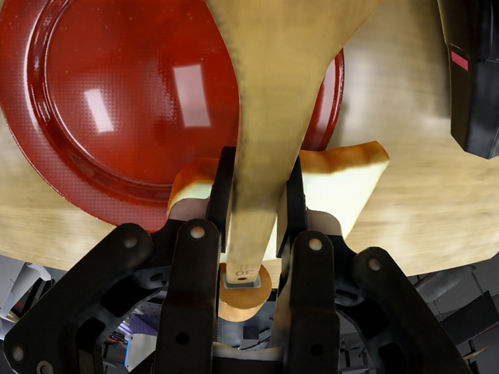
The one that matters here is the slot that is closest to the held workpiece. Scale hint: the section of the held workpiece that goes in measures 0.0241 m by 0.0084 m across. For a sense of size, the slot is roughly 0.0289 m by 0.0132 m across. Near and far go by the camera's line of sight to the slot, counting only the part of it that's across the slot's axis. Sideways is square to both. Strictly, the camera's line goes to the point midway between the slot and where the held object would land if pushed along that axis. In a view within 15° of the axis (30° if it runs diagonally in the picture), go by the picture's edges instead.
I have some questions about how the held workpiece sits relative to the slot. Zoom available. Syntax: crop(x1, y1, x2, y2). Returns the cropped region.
crop(200, 210, 300, 310)
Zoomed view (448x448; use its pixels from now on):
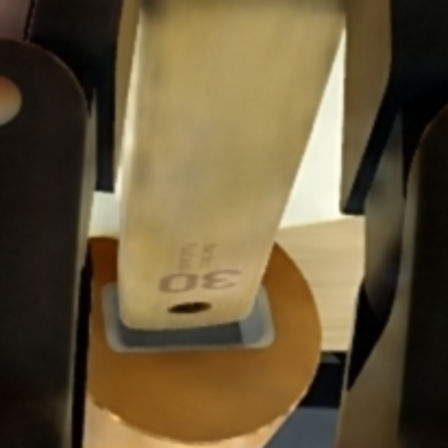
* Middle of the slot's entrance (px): [188, 315]
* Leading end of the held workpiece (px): [183, 310]
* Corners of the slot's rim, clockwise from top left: [110, 285], [254, 283], [267, 343], [118, 348]
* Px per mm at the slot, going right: 5.3
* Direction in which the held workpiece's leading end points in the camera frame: [-0.08, 0.60, 0.80]
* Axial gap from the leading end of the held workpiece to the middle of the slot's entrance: 1.7 mm
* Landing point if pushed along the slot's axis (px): [181, 314]
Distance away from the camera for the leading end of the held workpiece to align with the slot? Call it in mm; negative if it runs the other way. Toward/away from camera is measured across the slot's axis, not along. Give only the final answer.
+0.6
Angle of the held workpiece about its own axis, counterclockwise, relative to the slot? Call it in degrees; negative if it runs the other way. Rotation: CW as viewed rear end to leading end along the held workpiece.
-1
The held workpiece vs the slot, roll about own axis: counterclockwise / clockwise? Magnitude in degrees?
1 degree clockwise
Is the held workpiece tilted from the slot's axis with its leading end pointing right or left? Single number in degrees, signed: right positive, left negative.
+5
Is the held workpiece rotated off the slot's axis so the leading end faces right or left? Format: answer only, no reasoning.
Right
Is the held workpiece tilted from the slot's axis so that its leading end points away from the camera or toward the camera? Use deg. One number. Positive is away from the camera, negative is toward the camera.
+15
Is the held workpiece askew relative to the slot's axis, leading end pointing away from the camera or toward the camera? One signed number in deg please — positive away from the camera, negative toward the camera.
+15
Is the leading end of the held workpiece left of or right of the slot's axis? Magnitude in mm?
1.3 mm left
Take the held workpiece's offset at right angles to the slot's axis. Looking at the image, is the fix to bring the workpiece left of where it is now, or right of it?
The fix is to bring it right.
